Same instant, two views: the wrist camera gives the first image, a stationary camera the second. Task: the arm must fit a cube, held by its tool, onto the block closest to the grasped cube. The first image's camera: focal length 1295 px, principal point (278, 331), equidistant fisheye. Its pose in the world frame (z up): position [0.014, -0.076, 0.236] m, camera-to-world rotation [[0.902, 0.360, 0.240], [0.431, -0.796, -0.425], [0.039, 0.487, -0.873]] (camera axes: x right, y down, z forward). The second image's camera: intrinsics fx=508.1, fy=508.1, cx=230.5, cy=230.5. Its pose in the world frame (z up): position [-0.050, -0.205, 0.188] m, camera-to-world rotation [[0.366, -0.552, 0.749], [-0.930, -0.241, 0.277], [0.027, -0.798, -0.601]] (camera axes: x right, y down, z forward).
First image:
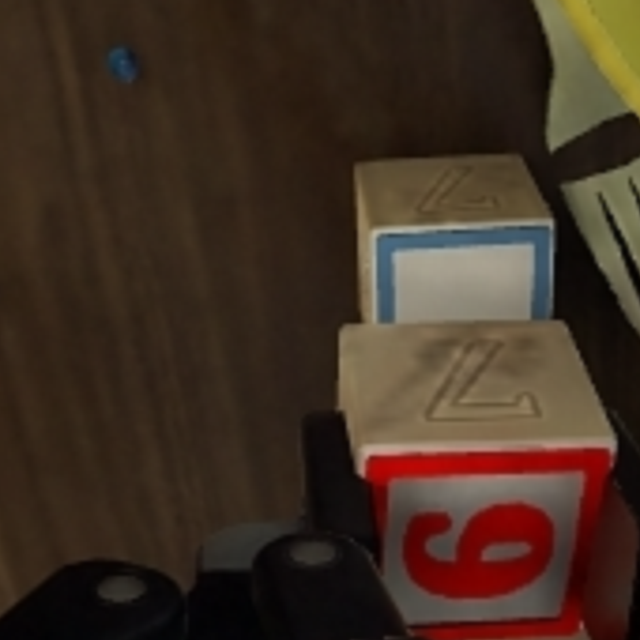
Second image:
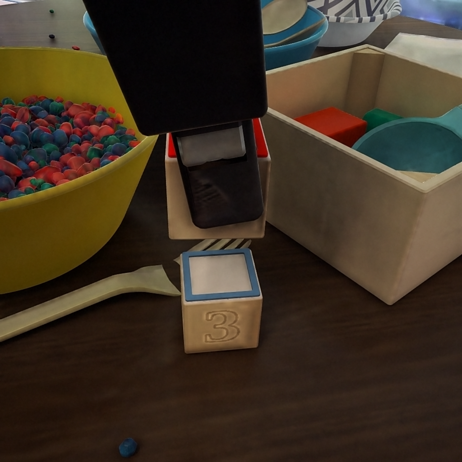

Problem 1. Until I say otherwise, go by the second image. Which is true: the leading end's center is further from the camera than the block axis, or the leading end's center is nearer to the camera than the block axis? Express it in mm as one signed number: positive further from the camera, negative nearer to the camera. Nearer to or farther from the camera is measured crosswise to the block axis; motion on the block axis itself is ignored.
-8.6
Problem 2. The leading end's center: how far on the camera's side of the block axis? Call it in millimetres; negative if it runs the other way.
8.6
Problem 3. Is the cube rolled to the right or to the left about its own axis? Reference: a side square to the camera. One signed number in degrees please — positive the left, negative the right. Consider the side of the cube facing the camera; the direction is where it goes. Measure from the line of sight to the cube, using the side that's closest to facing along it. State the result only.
-3.1
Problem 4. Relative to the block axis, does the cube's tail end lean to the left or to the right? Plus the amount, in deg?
0.2 degrees right
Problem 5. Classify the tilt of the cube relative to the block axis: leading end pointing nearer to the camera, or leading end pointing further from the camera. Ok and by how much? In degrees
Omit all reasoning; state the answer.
0.2 degrees further
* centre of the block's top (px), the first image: (464, 311)
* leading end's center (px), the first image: (445, 415)
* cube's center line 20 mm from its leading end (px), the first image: (468, 502)
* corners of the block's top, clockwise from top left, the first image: (375, 236), (553, 225), (546, 380), (378, 392)
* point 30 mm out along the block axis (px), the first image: (498, 411)
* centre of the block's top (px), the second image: (219, 272)
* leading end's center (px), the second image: (214, 212)
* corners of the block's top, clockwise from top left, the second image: (181, 251), (249, 247), (261, 294), (185, 300)
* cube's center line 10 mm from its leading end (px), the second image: (215, 188)
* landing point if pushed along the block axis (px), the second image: (214, 287)
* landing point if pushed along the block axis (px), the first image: (413, 298)
